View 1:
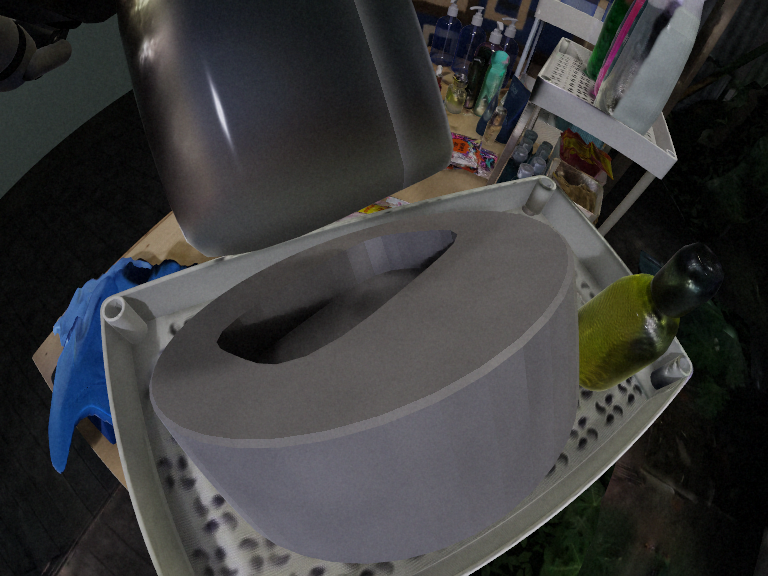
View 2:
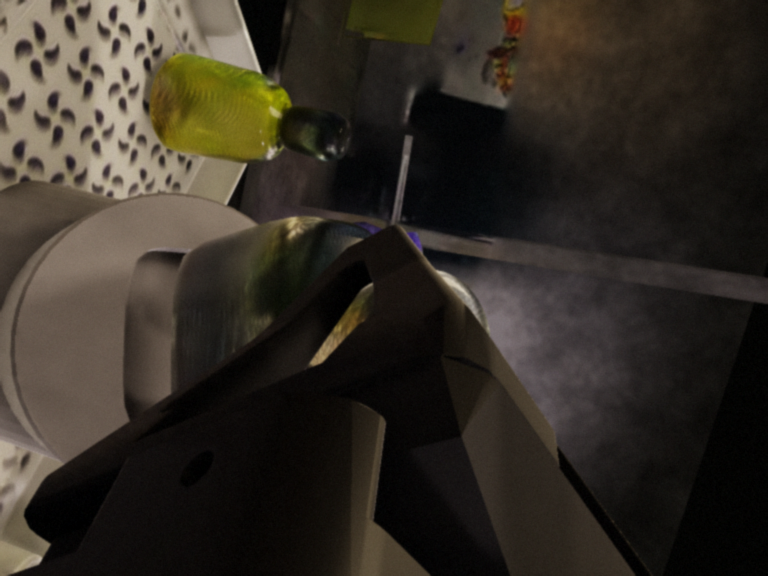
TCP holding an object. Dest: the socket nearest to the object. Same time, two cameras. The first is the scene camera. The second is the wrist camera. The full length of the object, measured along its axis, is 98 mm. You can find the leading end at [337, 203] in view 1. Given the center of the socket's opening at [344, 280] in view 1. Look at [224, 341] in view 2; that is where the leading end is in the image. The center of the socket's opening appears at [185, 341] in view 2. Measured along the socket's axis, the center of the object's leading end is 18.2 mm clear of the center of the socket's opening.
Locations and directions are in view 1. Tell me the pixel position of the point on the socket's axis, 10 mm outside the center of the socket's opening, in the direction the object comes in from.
[330, 241]
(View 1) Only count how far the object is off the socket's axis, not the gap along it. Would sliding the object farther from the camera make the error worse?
No
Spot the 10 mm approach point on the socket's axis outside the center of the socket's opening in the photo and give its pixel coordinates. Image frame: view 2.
[196, 341]
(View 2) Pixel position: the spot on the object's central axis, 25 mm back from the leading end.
[261, 341]
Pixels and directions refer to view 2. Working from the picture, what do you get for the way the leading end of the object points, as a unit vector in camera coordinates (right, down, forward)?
[-0.63, 0.06, 0.77]
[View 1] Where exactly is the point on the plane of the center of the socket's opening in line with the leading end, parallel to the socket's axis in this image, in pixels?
[363, 279]
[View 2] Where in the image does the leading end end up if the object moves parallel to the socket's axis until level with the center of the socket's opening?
[202, 340]
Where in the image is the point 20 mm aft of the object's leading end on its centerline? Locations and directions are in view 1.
[309, 114]
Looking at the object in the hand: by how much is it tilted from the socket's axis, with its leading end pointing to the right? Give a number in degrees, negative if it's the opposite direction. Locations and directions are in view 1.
-1
